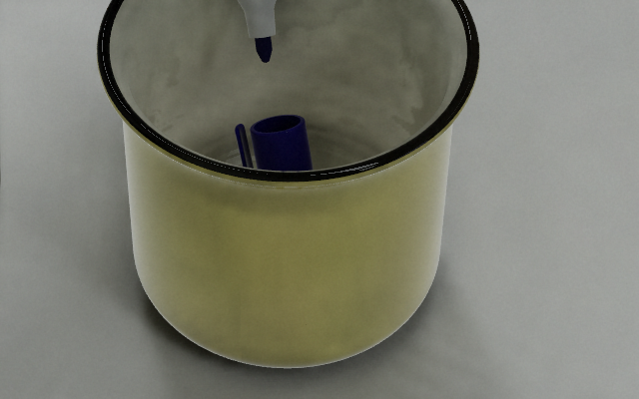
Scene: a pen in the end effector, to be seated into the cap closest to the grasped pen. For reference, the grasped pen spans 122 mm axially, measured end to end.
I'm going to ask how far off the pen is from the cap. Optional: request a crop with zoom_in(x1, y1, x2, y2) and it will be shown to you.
zoom_in(170, 0, 360, 190)
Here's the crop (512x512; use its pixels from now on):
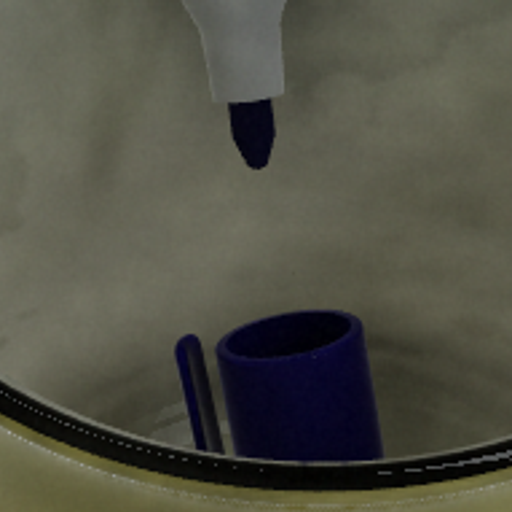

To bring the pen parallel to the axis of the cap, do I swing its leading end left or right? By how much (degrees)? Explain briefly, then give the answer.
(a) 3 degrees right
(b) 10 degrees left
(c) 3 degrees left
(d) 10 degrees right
Leading end at [258, 170]
10 mm back along its center line: [245, 71]
If it were straight, that would be at [241, 74]
The difference has a component of 5.0 px right
At about 10.0 px/mm, that's 5.0 / 10.0 = 0.5 mm
Its back end leans asin(0.5 / 10) = 3° that way, so its leading end points left
Answer: a

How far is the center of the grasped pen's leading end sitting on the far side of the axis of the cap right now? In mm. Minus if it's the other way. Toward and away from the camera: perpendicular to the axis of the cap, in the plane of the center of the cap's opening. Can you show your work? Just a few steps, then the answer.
Leading end at [258, 170], cap at [288, 335]
Gap along the axis ≈ 19.4 mm
Pushed straight in, it lands at [290, 350]
Its miss has a component of 16.0 px towards the camera
Scale that way ≈ 3.05 px/mm
Offset = 16.0 / 3.05 = 5.2 mm
Answer: -5.2

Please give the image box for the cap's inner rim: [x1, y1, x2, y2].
[225, 312, 350, 358]

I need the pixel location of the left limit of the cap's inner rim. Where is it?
[225, 346]

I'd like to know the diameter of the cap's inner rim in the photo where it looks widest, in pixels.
127 px

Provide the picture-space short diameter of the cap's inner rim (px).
40 px

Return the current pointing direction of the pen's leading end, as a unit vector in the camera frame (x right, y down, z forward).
[0.12, 0.96, 0.25]

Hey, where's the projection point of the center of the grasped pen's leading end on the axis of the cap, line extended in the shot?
[256, 156]
